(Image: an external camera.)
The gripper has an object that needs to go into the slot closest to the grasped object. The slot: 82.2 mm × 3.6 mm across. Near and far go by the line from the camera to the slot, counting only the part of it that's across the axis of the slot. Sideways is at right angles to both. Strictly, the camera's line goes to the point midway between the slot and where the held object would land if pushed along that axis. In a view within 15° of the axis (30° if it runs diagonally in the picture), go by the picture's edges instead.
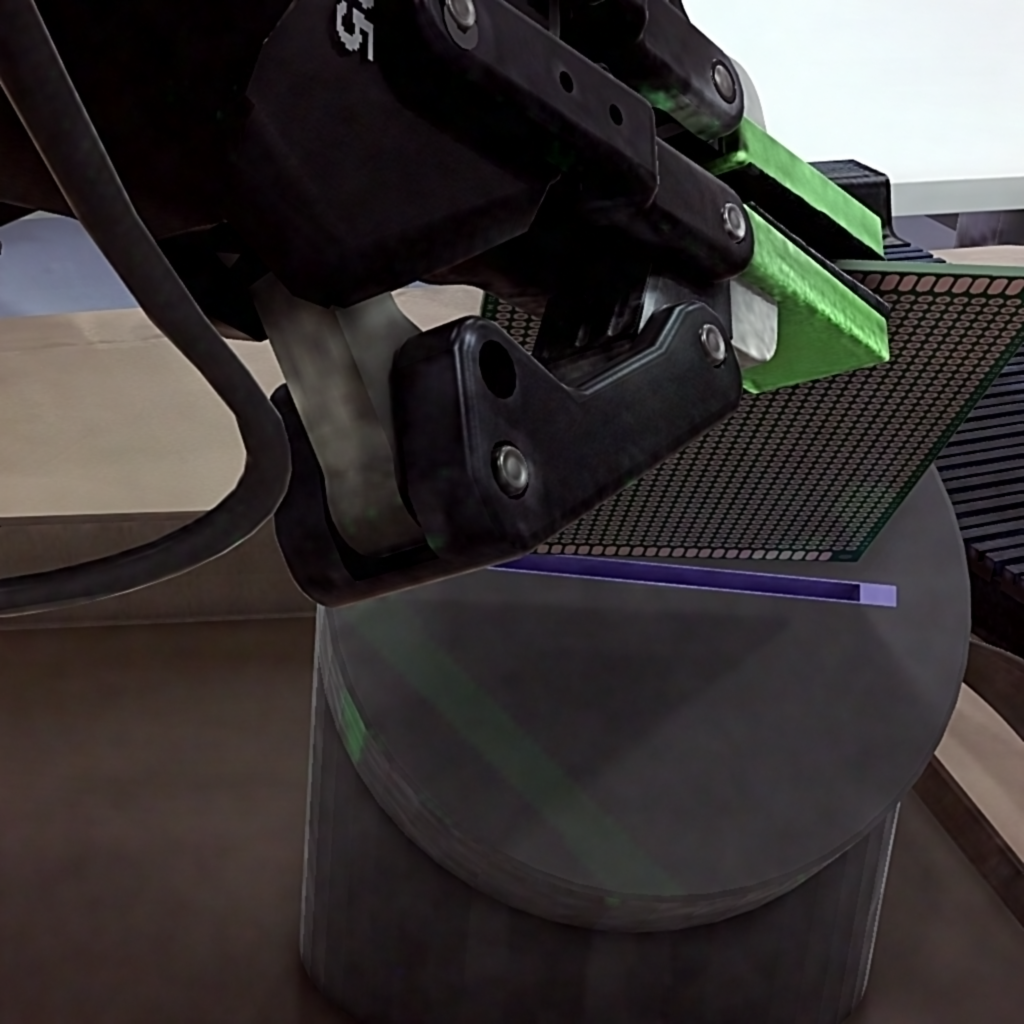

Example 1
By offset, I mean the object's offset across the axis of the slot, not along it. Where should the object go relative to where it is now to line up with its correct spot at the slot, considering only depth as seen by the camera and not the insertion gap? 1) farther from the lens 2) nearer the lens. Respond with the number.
1
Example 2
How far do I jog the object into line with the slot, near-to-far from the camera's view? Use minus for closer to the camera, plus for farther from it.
+1.6 mm
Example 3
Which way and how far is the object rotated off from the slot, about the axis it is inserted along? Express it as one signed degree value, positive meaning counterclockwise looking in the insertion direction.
+4°
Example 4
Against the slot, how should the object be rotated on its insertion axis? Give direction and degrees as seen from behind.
Clockwise 4°
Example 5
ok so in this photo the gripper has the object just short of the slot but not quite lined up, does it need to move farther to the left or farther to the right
farther to the right
